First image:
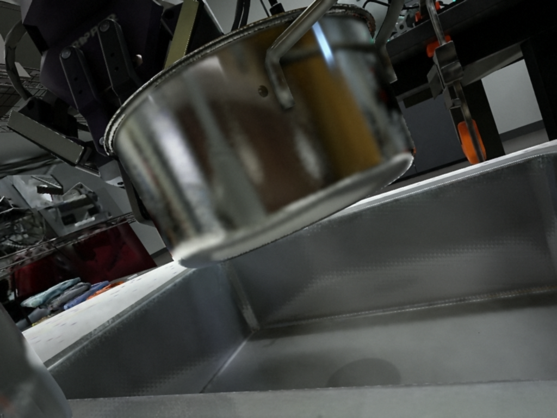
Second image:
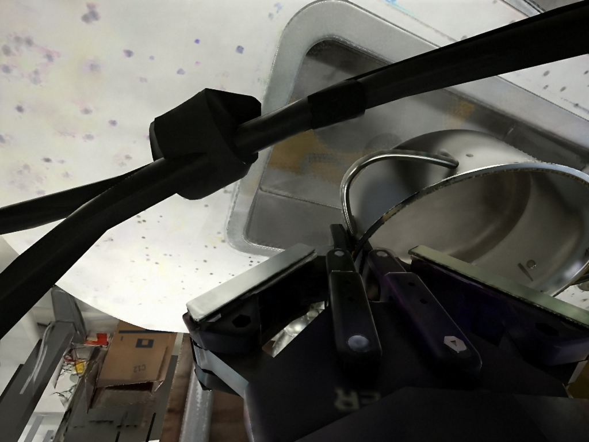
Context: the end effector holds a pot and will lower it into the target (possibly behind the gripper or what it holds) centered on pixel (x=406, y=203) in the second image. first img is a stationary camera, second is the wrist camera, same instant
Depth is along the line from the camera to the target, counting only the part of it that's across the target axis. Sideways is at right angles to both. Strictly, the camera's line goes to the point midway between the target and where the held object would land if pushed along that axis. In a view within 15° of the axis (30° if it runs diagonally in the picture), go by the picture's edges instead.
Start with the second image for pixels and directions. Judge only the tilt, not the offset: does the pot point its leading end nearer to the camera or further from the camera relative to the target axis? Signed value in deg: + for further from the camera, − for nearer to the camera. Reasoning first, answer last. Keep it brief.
Leading end at x=422, y=206
30 mm back along its center line: x=440, y=234
If it were straight, that would be at x=441, y=237
The difference has a component of 3.0 px nearer to the camera
At about 0.95 px/mm, that's 3.0 / 0.95 = 3.2 mm
Its rear end leans asin(3.2 / 30) = 6° that way, so its leading end points further from the camera
=> 6

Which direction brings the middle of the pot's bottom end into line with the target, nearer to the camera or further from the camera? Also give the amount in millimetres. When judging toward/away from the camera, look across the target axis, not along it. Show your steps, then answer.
The second image: leading end at x=422, y=206, target at x=406, y=203
The first image: leading end at x=299, y=220, target at x=308, y=261
Let g be the gap along the axis, d the offset away from the second image's camera, and s the offset to the right in the second image
s ≈ 8.2 mm
In the second image it looks 7.5 mm out along the axis: 0.73 g + 0.68 d - 0.02 s = 7.5
In the first image it looks 19.2 mm out along the axis: 0.96 g - 0.24 d + 0.14 s = 19.2
Solving: g = 17.0 mm, d = -7.0 mm
=> 7.0 mm further

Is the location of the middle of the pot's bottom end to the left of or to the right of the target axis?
Right
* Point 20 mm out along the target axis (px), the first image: x=291, y=220
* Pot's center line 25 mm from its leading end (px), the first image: x=277, y=172
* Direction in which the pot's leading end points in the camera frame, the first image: [0.42, 0.91, 0.01]
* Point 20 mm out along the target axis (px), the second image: x=416, y=220
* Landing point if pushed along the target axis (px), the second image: x=412, y=192
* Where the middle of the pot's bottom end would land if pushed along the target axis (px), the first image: x=312, y=253
